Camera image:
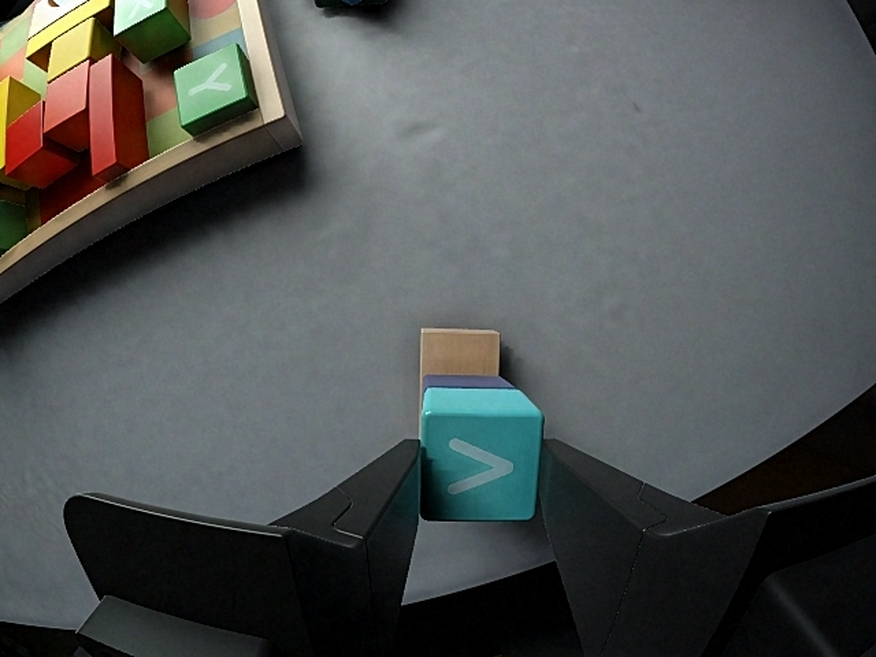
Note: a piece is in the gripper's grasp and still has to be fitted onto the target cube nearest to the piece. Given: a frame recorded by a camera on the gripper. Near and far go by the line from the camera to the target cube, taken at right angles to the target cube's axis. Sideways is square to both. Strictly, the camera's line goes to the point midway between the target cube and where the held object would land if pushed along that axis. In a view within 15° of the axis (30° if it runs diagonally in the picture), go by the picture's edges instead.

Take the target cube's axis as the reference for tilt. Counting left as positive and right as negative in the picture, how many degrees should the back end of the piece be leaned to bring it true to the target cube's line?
-3°
